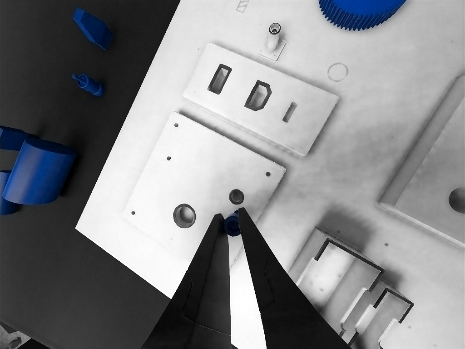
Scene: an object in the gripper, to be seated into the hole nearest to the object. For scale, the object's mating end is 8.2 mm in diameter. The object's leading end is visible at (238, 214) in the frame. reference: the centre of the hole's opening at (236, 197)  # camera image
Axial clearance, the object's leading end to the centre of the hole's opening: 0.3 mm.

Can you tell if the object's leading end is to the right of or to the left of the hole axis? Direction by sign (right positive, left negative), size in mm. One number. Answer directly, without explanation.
1.6
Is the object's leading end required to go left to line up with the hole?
yes
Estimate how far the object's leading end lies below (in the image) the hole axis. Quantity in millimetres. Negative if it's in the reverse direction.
14.6
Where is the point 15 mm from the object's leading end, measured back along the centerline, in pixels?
(235, 220)
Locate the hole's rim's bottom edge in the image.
(236, 202)
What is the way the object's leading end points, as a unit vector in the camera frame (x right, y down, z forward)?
[0.15, 0.03, 0.99]
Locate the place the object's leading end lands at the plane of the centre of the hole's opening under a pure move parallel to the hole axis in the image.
(238, 214)
